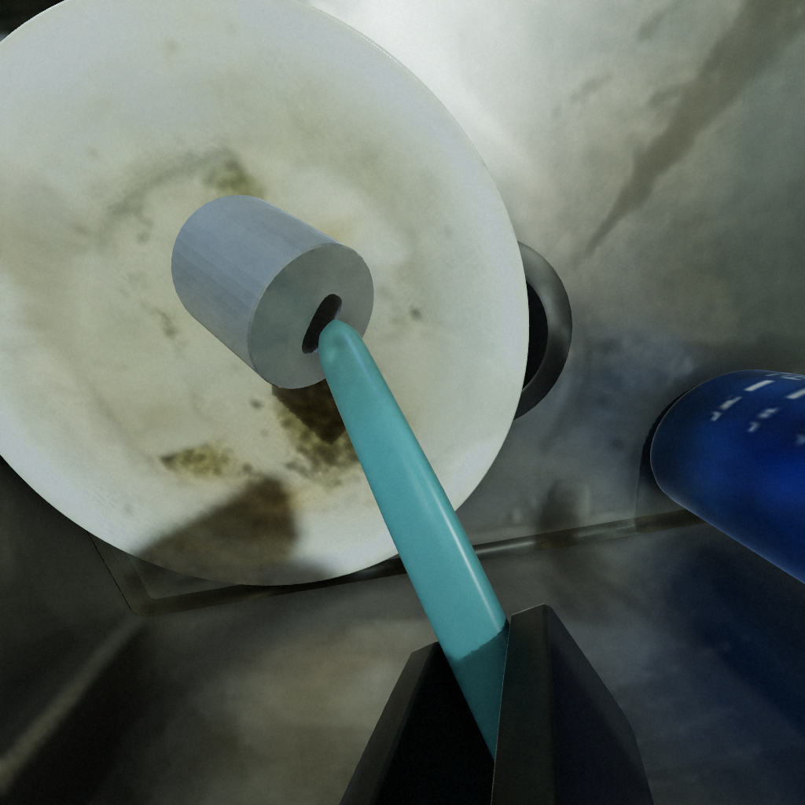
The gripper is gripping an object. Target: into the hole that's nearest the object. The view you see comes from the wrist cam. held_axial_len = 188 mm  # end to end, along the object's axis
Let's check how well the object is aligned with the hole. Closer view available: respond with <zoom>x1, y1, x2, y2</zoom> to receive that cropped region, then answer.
<zoom>270, 270, 520, 520</zoom>
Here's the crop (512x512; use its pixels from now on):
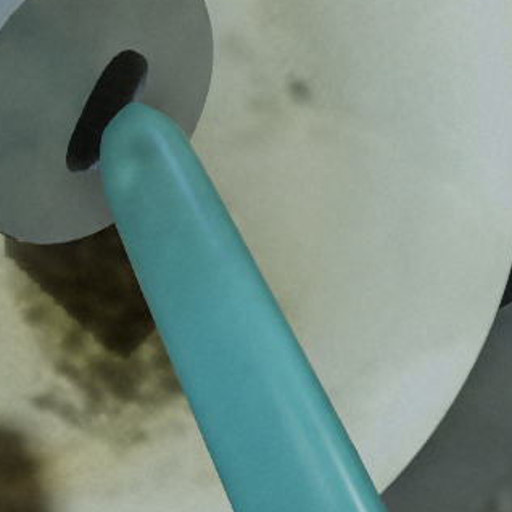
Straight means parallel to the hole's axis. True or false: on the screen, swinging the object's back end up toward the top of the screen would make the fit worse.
False
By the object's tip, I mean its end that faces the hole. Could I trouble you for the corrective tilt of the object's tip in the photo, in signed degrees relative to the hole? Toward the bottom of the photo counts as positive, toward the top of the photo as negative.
+23°
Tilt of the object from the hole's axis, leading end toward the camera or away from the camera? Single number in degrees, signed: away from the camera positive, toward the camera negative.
9
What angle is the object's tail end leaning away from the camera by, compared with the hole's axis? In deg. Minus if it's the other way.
-9
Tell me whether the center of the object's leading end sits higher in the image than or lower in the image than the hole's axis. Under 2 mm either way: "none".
none
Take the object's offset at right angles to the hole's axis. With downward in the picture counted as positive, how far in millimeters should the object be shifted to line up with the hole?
+0.8 mm
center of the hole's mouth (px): (107, 115)
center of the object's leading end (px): (122, 118)
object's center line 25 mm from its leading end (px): (186, 254)
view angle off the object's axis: 48 degrees
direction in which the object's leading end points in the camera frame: [-0.43, -0.81, 0.40]
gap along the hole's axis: 0.24 cm
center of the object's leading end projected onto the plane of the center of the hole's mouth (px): (111, 110)
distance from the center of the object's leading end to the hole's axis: 0.08 cm
